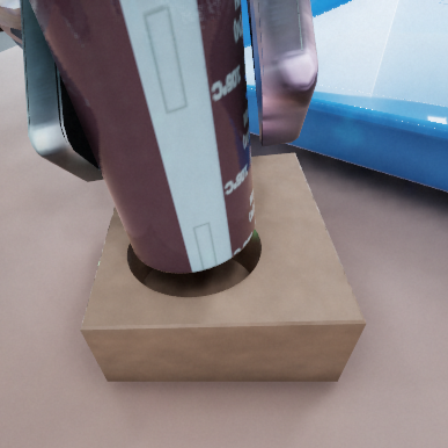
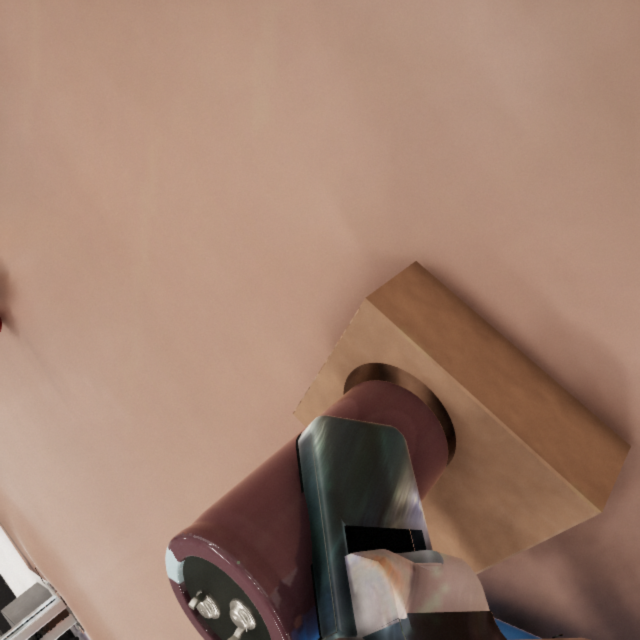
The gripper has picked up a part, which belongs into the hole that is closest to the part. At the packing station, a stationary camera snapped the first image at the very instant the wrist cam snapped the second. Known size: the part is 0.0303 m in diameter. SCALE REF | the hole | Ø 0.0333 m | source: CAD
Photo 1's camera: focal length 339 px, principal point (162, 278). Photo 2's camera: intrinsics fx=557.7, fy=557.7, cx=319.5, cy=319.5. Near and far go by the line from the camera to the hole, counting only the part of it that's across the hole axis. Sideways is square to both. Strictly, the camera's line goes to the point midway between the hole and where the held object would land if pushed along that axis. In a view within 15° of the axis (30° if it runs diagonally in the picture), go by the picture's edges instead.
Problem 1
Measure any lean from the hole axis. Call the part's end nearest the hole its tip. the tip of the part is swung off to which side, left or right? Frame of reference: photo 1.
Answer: right
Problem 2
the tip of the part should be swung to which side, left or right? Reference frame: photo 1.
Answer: left
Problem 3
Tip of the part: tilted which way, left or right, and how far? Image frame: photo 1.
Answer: 6° to the right
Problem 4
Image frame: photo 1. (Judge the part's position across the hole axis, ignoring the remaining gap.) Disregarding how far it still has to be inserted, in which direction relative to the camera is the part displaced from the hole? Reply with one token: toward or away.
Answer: away
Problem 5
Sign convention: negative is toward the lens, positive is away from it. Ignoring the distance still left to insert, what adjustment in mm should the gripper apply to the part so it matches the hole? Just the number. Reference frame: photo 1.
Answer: -1.7
